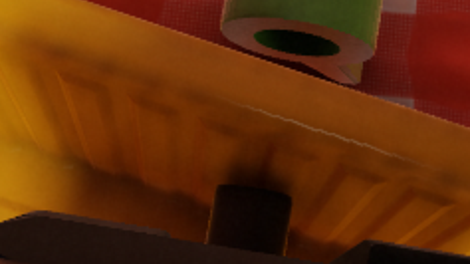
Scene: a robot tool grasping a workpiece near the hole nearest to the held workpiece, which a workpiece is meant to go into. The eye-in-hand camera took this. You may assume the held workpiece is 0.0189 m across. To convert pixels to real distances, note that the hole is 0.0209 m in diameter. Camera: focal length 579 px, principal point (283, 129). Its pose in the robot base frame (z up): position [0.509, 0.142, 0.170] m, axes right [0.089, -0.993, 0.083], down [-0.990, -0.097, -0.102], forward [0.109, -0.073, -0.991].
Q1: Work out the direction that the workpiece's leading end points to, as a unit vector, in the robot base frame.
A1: [1.00, -0.07, -0.06]
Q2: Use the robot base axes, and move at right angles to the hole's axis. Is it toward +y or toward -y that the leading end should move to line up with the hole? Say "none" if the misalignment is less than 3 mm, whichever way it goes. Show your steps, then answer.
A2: Move to the right ≈ 4.0 mm, along [-0.08, -1.00, 0.05]
Move away from the viewer ≈ -5.8 mm, along [0.00, -0.05, -1.00]
y: 4.0 × -1.0 + -5.8 × -0.05 = -3.7 mm
=> -y
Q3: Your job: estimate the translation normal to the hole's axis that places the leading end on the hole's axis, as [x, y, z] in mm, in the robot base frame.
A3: [-0.3, -3.7, 6.0]
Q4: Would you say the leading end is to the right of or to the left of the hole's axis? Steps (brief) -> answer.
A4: Leading end at (255, 189), hole at (296, 43)
Gap along the axis ≈ 35.5 mm
Pushed straight in, it lands at (279, 47)
Its miss has a component of 16.7 px to the left
Scale that way ≈ 4.12 px/mm
Offset = 16.7 / 4.12 = 4.1 mm
=> Left
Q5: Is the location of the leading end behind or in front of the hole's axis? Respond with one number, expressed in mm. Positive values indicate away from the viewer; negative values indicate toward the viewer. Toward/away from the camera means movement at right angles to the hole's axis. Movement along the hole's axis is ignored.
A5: 5.8
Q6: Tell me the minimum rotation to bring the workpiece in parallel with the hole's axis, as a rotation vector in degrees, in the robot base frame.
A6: [0, -4, 0]
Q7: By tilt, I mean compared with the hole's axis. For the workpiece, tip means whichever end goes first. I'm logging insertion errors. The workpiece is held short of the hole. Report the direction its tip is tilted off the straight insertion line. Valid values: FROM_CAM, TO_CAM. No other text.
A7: FROM_CAM
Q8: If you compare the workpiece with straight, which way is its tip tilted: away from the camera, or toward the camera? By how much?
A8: Away from the camera, 4 degrees
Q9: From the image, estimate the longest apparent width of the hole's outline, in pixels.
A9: 89 px
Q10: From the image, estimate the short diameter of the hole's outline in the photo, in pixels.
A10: 23 px
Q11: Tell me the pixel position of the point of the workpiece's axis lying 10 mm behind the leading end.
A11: (248, 231)
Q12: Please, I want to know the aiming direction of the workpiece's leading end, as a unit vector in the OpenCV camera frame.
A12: [0.16, -0.97, 0.17]
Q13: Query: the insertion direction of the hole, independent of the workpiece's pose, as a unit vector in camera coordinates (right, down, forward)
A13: [0.16, -0.98, 0.11]
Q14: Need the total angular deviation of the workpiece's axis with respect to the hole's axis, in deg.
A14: 4°
